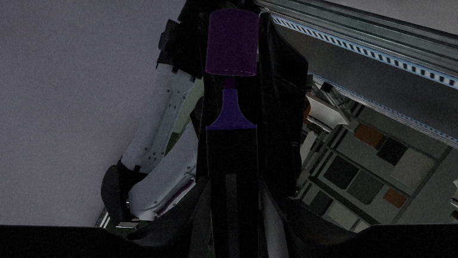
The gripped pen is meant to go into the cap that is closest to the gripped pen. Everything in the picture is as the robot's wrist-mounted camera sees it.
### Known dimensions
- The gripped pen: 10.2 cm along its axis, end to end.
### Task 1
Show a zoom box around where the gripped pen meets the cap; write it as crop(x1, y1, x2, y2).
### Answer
crop(180, 40, 280, 140)
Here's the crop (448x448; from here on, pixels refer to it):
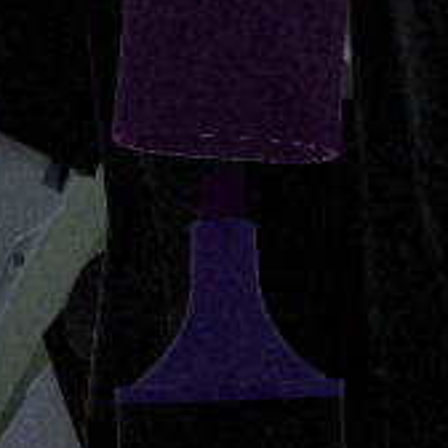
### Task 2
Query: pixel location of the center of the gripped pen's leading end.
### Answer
(221, 168)
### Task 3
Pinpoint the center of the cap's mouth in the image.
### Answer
(224, 148)
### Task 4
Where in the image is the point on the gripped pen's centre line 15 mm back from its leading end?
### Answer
(226, 293)
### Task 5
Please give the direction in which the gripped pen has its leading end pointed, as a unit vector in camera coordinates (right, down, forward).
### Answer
[-0.04, -1.00, -0.02]
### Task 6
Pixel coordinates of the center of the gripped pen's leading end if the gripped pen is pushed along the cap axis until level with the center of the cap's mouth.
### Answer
(222, 150)
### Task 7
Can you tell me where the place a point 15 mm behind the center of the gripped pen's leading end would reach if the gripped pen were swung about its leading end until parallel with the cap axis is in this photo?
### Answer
(211, 293)
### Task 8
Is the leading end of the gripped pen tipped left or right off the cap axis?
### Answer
Left
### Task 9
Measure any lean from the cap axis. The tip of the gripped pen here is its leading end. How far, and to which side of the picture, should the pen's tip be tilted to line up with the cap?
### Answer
7° to the right
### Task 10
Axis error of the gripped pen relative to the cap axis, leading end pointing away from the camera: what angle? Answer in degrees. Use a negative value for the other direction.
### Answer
1
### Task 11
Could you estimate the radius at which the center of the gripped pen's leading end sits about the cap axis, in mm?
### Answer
1.9
